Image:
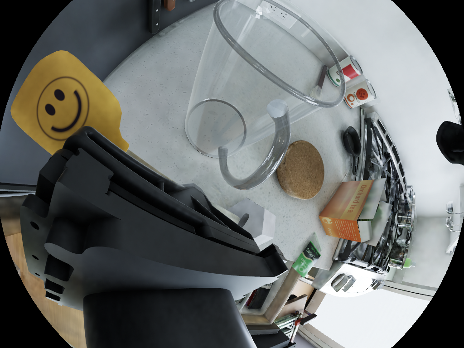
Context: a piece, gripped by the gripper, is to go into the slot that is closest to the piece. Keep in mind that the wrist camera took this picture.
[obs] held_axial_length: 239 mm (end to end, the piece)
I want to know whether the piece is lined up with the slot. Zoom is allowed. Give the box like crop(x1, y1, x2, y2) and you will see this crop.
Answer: crop(210, 170, 310, 270)
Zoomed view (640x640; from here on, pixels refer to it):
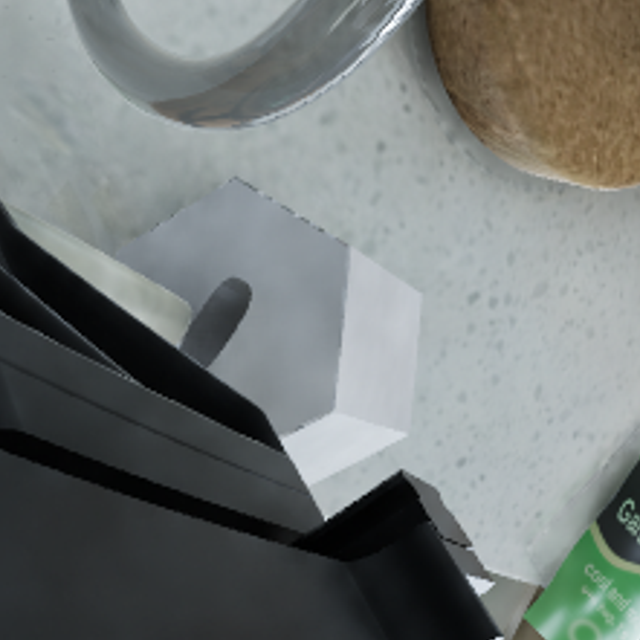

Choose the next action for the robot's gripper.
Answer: Swing the piece's rear end 4 degrees down in the image, pivoting on its leading end. Shift the piece 7 mm up in the image and 2 mm towards the camera. Then guide it straight in.
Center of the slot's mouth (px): (214, 325)
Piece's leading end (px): (166, 343)
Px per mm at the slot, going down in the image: 5.0
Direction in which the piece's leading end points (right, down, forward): [0.50, 0.49, 0.71]
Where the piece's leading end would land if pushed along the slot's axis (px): (192, 352)
